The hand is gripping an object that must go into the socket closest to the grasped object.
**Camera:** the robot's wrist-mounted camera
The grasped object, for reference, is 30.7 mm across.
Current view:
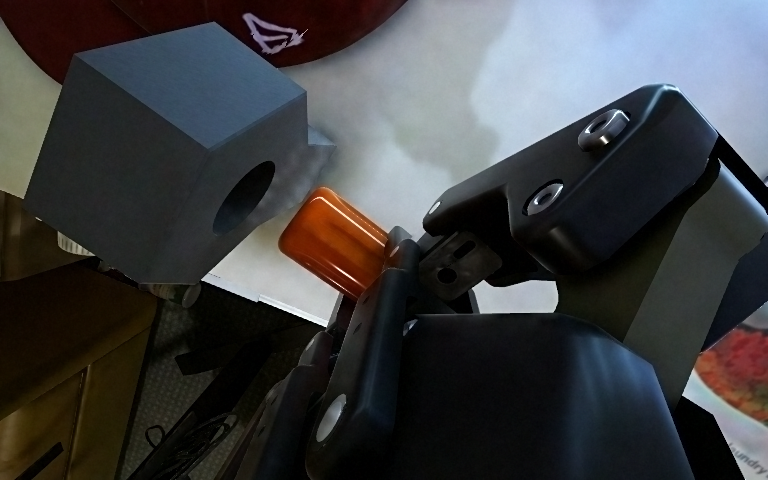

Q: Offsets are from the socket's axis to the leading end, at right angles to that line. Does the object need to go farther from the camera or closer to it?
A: Closer to the camera, by 9.1 mm.
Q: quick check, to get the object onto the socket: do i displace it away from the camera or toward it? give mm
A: toward the camera, 9.1 mm
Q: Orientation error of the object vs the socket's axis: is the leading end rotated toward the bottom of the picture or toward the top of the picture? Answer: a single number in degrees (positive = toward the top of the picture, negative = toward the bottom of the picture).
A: 0
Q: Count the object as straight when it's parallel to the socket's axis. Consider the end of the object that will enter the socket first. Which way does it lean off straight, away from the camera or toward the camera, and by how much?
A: Toward the camera, 7°
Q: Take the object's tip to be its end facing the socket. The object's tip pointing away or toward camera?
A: toward
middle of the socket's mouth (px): (246,198)
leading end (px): (297,214)
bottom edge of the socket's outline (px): (217,235)
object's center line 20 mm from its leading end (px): (339,244)
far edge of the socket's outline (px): (257,205)
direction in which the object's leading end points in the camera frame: [-0.78, -0.59, -0.21]
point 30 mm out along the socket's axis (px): (316,247)
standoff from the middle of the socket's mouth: 15.9 mm
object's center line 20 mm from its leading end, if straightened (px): (339,244)
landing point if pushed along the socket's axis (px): (262,189)
